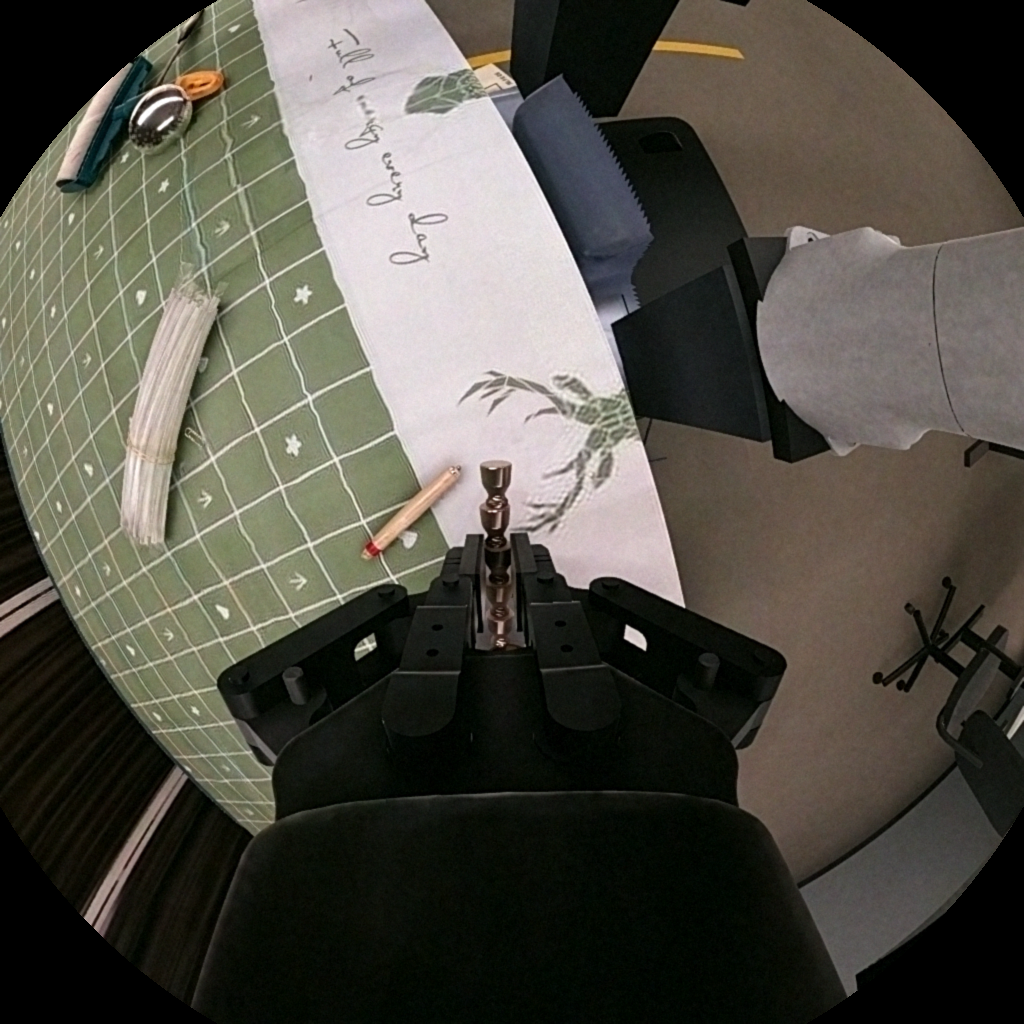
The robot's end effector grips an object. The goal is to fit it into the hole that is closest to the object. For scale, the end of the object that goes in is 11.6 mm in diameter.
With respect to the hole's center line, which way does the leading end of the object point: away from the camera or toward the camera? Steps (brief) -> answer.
Leading end at (500, 642)
50 mm back along its center line: (496, 539)
If it were straight, that would be at (495, 536)
The difference has a component of 2.6 px toward the camera
At about 0.89 px/mm, that's 2.6 / 0.89 = 2.9 mm
Its tail end leans asin(2.9 / 50) = 3° that way, so its leading end points away from the camera
Final answer: Away
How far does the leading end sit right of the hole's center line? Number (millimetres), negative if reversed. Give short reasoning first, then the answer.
Leading end at (500, 642), hole at (507, 656)
Gap along the axis ≈ 5.5 mm
Pushed straight in, it lands at (501, 652)
Its miss has a component of 5.6 px left
Scale that way ≈ 2.26 px/mm
Offset = 5.6 / 2.26 = 2.5 mm
Final answer: -2.5
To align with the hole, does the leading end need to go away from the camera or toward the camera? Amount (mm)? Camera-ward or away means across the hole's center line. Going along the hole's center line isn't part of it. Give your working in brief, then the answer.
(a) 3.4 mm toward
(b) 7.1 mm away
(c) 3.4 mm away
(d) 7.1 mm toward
Leading end at (500, 642), hole at (507, 656)
Gap along the axis ≈ 5.5 mm
Pushed straight in, it lands at (501, 652)
Its miss has a component of 4.5 px away from the camera
Scale that way ≈ 1.32 px/mm
Offset = 4.5 / 1.32 = 3.4 mm
Final answer: a
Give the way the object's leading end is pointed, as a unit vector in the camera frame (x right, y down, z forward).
[0.02, 0.94, 0.34]
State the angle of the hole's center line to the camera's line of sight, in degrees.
53
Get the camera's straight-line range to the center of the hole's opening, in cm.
18.2 cm
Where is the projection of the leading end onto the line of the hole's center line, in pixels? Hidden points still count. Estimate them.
(506, 646)
